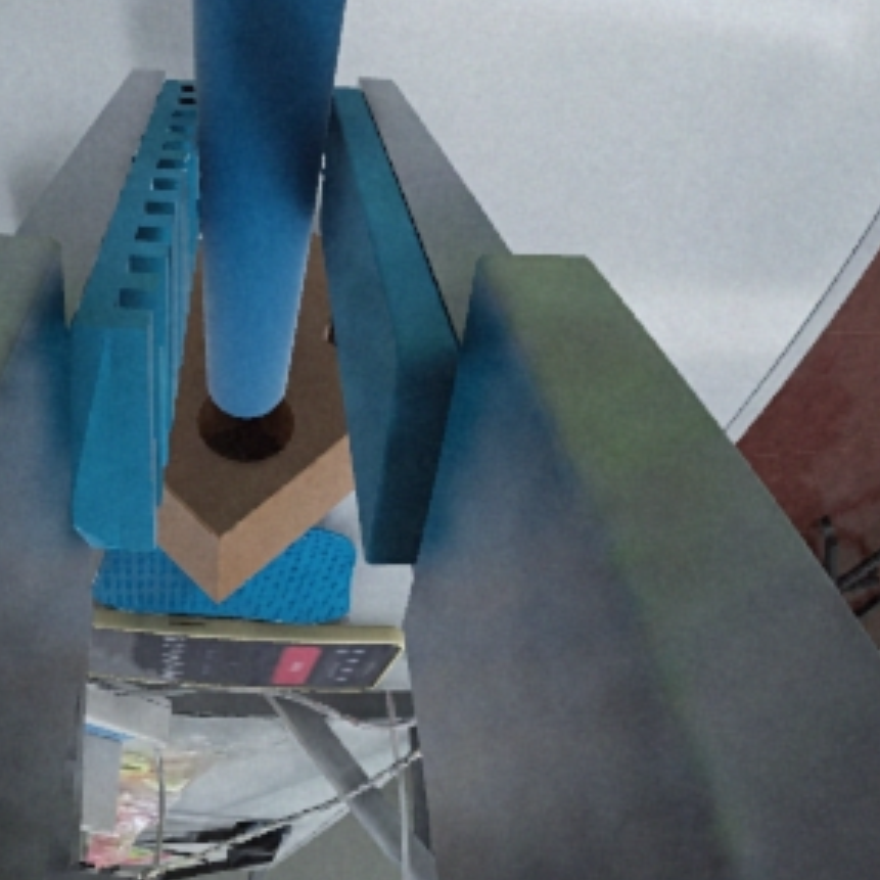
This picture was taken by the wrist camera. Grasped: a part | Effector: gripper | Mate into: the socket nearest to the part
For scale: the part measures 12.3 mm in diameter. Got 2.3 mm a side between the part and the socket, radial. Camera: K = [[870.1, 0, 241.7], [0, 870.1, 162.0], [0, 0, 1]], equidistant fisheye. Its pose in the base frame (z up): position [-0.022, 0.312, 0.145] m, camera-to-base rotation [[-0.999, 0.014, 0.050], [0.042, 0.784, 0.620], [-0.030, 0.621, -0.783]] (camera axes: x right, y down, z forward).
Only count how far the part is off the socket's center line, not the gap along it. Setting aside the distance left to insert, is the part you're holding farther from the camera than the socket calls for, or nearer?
Nearer
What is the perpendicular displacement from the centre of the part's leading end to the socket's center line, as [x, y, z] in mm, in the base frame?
[-0.4, 0.0, -4.1]
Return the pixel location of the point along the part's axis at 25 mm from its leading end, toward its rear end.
[250, 310]
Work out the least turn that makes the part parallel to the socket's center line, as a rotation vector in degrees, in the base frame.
[15, -1, -1]
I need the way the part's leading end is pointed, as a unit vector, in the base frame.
[0.07, 0.96, -0.26]
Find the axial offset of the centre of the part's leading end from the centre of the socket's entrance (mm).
16.8 mm
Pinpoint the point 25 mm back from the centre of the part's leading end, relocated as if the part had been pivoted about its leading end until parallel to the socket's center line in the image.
[254, 270]
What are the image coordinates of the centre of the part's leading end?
[246, 382]
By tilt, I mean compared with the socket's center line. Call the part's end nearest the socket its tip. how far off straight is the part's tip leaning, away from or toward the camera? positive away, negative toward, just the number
+15°
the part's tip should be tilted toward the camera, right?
yes
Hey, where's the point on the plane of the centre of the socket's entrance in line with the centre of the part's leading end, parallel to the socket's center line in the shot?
[242, 440]
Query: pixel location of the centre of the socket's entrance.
[245, 421]
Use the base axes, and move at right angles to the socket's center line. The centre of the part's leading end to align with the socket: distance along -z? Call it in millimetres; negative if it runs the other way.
4.1
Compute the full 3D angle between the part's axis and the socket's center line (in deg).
15°
